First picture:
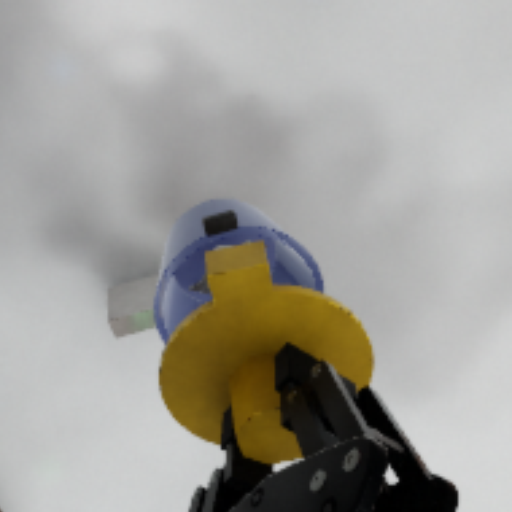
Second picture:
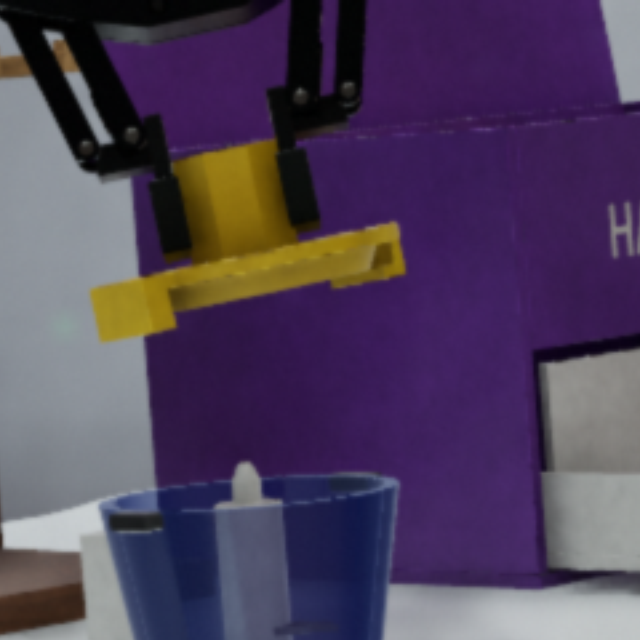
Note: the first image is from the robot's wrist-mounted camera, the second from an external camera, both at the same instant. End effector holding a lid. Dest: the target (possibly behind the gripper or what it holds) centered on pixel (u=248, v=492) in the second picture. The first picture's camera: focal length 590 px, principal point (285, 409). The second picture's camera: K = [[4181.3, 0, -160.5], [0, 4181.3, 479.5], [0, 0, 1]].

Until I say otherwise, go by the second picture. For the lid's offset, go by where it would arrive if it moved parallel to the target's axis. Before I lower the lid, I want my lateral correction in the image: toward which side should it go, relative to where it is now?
The left.
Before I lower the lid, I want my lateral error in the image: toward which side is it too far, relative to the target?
The right.
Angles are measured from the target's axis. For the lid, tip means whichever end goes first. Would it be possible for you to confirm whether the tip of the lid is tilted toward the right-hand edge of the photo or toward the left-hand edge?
It is tilted toward the right-hand edge.
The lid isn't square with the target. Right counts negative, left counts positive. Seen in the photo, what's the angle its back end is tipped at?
7°
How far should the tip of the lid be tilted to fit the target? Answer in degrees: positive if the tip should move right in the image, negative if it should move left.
-7°
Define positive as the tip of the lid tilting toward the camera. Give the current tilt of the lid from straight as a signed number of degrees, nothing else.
2
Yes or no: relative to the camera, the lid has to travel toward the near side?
Yes
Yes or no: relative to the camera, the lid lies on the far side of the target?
Yes
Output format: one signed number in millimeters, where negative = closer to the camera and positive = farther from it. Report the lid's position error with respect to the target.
3.9
